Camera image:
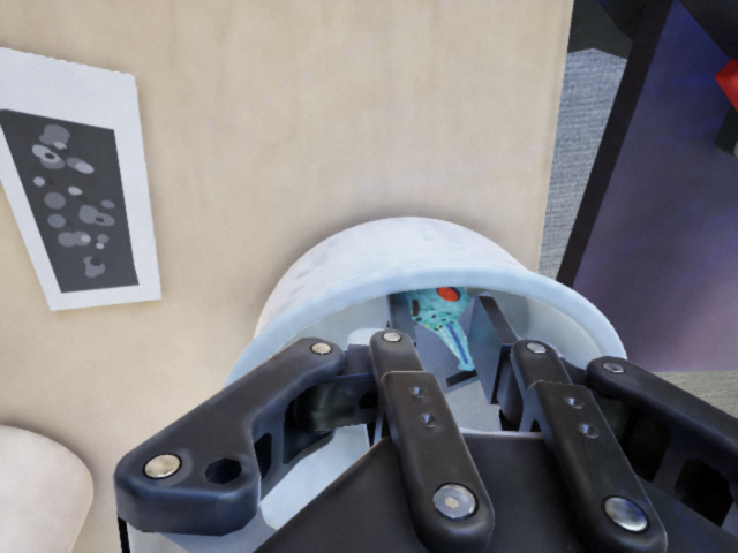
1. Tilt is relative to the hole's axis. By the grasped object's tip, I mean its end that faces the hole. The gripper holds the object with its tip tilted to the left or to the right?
The tip is tilted to the left.

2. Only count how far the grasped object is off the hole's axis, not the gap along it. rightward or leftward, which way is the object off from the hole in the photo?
rightward

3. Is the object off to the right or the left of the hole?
It's off to the right.

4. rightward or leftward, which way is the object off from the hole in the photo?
rightward

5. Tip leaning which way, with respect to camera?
Away from the camera.
